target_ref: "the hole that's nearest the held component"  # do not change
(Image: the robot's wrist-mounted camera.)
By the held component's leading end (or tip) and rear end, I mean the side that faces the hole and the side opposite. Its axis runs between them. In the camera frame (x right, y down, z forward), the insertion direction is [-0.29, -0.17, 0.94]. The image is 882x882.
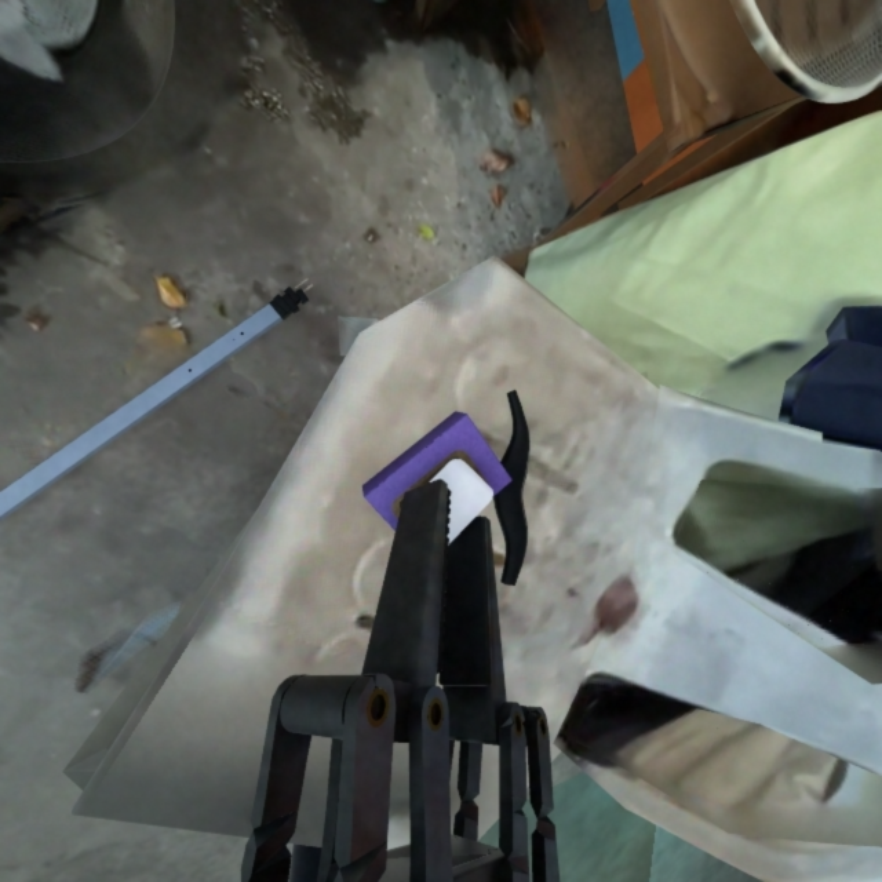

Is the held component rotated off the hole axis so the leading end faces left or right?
Left
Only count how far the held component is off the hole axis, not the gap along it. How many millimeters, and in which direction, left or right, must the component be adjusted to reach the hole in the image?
2.5 mm, right
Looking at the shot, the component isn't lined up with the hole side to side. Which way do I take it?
Right
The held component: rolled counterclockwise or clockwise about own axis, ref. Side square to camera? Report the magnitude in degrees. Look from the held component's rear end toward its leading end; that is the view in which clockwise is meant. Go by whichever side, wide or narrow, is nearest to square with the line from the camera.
9.0° counterclockwise
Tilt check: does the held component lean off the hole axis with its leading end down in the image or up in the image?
Up
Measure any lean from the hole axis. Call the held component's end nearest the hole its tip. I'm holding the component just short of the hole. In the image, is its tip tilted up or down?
Up
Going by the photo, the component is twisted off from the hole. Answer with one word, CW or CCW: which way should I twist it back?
CW
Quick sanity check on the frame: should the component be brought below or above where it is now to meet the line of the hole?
Below
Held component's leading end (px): [440, 496]
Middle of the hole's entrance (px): [442, 497]
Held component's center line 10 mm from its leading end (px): [449, 507]
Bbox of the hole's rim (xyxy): [394, 452, 485, 541]
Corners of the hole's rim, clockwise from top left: [394, 504], [458, 452], [485, 490], [426, 541]
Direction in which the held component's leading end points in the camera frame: [-0.42, -0.38, 0.83]
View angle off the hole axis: 26.5°
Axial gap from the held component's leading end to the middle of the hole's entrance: 5.9 mm
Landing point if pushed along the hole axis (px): [437, 492]
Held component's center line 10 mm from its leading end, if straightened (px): [447, 503]
